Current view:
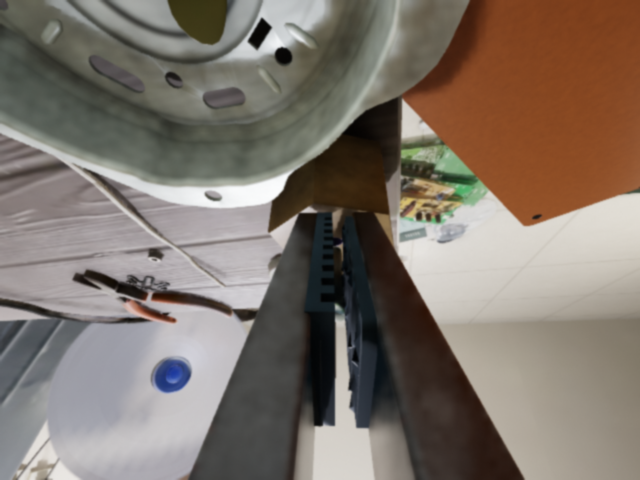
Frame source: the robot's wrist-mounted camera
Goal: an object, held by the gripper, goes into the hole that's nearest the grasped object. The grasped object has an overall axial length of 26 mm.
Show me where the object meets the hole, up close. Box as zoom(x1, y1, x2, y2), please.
zoom(250, 210, 410, 370)
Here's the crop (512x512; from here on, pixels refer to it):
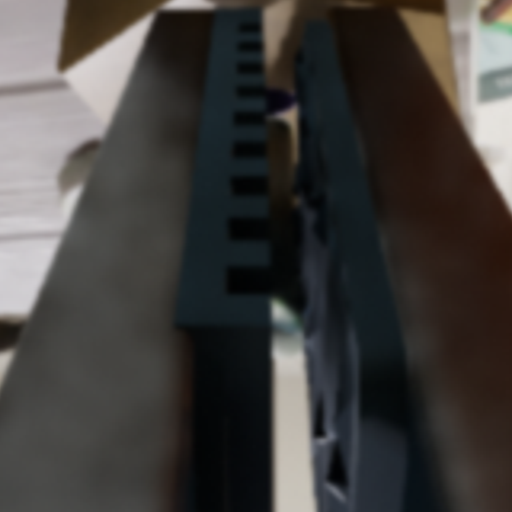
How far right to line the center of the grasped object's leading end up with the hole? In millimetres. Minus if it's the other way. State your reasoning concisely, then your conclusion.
Leading end at (273, 126), hole at (269, 101)
Gap along the axis ≈ 3.0 mm
Pushed straight in, it lands at (273, 101)
Its miss has a component of 3.9 px right
Scale that way ≈ 9.4 px/mm
Offset = 3.9 / 9.4 = 0.4 mm
Answer: -0.4
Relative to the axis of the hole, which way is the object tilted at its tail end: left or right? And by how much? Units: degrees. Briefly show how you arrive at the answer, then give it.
Leading end at (273, 126)
20 mm back along its center line: (277, 284)
If it were straight, that would be at (275, 316)
The difference has a component of 2.3 px right
At about 11.14 px/mm, that's 2.3 / 11.14 = 0.2 mm
Its tail end leans asin(0.2 / 20) = 1° that way, so its leading end points left
Answer: Right, 1°
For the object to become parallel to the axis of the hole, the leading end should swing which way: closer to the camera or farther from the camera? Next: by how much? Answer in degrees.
Closer, 19°
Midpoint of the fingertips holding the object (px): (275, 135)
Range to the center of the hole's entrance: 9.1 cm
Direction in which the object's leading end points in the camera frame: [0.03, -0.66, 0.75]
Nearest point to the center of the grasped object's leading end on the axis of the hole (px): (269, 126)
